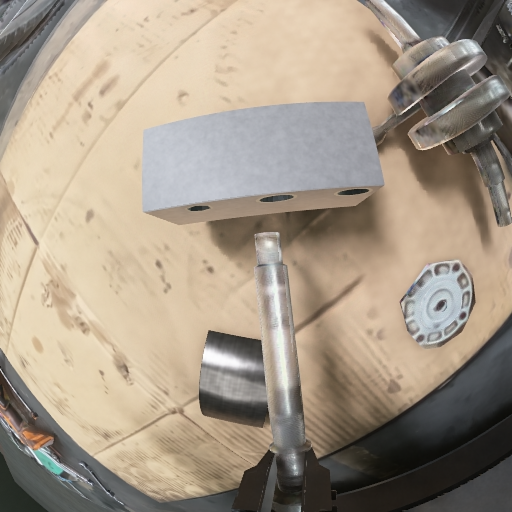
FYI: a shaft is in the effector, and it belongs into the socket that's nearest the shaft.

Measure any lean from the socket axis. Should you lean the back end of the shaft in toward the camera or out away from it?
away
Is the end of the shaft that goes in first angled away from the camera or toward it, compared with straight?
away
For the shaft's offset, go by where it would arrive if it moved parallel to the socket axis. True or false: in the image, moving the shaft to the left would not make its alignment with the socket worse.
False
